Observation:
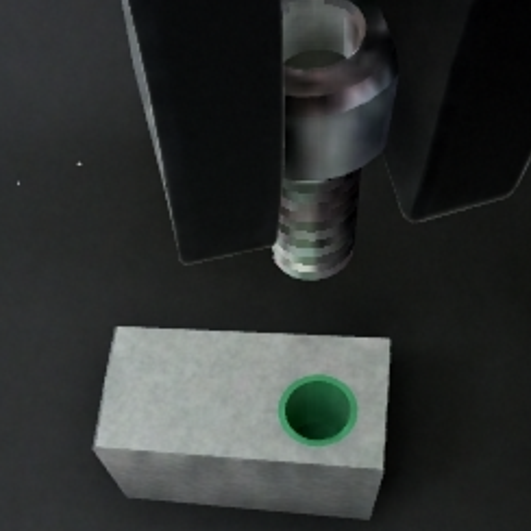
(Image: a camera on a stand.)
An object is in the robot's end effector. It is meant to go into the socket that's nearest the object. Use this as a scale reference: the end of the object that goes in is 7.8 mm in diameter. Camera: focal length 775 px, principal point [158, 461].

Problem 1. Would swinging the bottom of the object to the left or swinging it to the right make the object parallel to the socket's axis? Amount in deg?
0°

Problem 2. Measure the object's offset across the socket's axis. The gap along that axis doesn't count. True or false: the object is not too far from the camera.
False

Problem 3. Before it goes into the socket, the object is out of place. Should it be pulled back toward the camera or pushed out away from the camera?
Pulled back
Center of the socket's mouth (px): [317, 410]
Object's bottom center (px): [312, 244]
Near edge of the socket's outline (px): [316, 440]
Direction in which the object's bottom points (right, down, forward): [0.18, 0.34, 0.92]
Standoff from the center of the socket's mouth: 31 mm
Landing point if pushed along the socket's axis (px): [310, 383]
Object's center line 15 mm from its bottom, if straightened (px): [314, 131]
